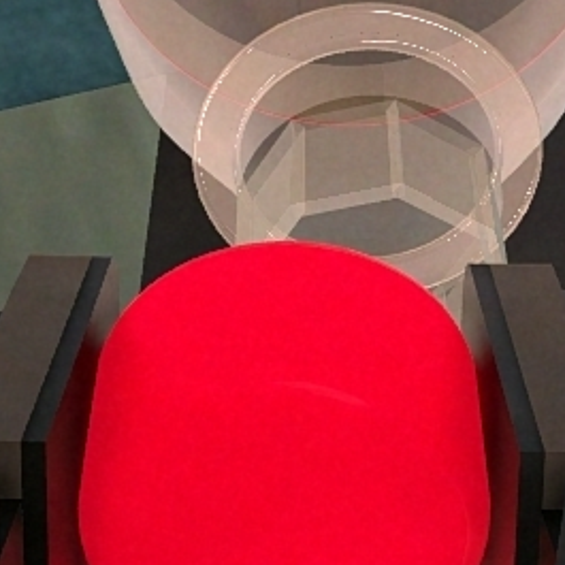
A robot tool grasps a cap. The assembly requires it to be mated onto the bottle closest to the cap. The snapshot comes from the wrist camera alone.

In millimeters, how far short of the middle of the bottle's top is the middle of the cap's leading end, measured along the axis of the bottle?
14.6 mm
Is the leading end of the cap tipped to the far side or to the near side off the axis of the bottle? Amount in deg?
1° to the near side
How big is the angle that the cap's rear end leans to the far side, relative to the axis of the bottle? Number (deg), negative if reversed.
+1
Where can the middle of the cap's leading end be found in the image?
(286, 382)
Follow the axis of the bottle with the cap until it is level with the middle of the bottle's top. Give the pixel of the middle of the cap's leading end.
(289, 268)
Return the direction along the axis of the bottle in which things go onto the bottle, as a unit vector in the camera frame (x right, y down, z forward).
[-0.01, -0.54, 0.84]
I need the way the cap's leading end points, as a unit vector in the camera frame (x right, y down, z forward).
[-0.01, -0.55, 0.84]
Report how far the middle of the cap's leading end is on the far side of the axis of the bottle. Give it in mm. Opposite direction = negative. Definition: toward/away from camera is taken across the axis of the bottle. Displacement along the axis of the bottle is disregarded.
-3.3
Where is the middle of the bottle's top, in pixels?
(374, 298)
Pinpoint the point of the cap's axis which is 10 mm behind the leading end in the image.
(285, 473)
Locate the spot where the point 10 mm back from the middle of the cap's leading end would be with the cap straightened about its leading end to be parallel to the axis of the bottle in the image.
(284, 471)
